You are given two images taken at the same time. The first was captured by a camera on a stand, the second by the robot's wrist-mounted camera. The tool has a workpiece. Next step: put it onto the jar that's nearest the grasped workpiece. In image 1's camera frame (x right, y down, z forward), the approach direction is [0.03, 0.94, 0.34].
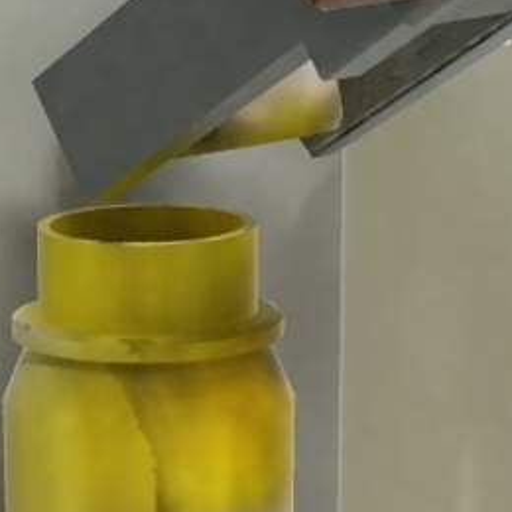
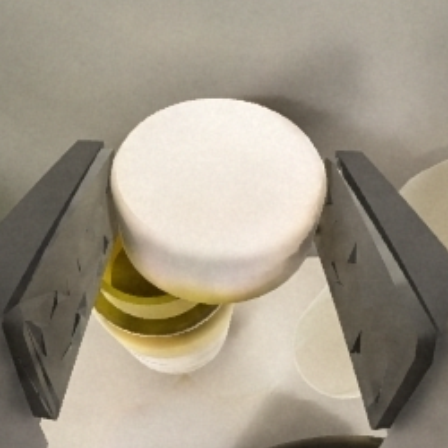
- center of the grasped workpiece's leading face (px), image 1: [213, 148]
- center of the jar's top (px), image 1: [147, 223]
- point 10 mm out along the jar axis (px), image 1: [146, 138]
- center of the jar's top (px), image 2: [149, 235]
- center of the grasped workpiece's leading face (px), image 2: [216, 221]
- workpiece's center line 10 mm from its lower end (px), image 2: [218, 180]
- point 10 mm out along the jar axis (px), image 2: [142, 210]
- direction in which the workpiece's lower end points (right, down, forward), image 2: [-0.03, 0.70, 0.71]
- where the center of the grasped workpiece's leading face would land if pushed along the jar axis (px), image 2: [215, 238]
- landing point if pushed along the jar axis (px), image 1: [213, 208]
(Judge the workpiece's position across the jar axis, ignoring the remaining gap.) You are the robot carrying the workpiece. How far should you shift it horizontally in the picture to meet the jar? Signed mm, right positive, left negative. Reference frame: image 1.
-7.9 mm
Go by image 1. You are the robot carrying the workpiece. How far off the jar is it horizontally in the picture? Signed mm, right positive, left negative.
+7.9 mm
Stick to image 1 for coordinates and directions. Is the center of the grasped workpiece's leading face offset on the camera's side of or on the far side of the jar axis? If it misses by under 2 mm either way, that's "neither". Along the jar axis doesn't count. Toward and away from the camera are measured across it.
far side
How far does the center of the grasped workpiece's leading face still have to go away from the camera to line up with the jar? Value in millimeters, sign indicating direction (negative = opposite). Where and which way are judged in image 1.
-8.9
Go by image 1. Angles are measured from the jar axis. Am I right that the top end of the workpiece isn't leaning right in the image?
Yes
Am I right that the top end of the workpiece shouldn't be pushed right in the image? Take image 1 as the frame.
No
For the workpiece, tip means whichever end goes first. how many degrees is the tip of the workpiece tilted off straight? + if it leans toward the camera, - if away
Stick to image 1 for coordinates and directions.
+8°
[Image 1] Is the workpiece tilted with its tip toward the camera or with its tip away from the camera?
It's tilted 8° with its tip toward the camera.
